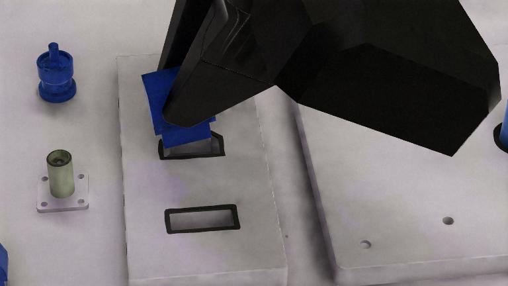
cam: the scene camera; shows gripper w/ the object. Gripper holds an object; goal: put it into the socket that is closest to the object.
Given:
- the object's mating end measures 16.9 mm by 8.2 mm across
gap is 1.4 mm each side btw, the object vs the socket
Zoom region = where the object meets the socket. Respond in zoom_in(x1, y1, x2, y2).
zoom_in(130, 50, 260, 180)
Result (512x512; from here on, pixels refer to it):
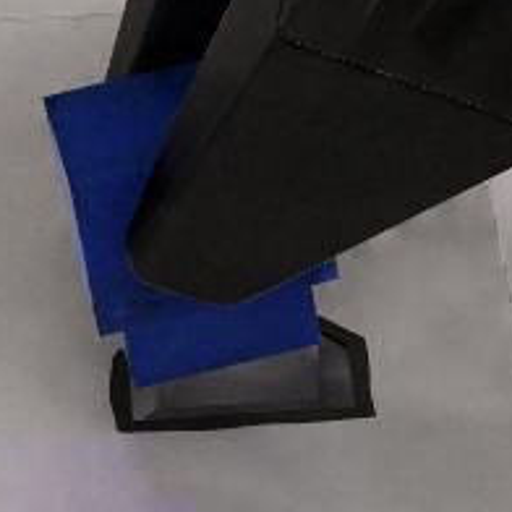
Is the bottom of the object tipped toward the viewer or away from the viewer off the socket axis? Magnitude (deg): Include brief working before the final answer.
Bottom at (219,337)
20 mm back along its center line: (187,165)
If it were straight, that would be at (214,161)
The difference has a component of 2.4 px toward the viewer
At about 7.35 px/mm, that's 2.4 / 7.35 = 0.3 mm
Its top leans asin(0.3 / 20) = 1° that way, so its bottom points away from the viewer
So: 1° away
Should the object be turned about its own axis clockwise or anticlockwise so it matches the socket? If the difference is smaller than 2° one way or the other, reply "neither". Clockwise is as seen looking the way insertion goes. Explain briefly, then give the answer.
Across its bottom, its midline runs from (126,360) to (311,315)
Matched to the socket, that would run from (125,352) to (313,323)
So it's rolled about 8° anticlockwise
So: clockwise
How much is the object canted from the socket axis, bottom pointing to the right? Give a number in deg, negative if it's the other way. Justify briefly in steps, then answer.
Bottom at (219,337)
20 mm back along its center line: (187,165)
If it were straight, that would be at (214,161)
The difference has a component of 27.9 px to the left
At about 11.72 px/mm, that's 27.9 / 11.72 = 2.4 mm
Its top leans asin(2.4 / 20) = 7° that way, so its bottom points to the right
So: 7
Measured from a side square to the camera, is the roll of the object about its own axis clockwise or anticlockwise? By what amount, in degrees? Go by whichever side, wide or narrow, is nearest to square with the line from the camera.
5° anticlockwise
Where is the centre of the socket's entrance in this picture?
(239,372)
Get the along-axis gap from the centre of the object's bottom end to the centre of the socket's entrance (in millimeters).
4.1
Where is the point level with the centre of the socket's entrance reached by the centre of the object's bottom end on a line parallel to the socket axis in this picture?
(220,372)
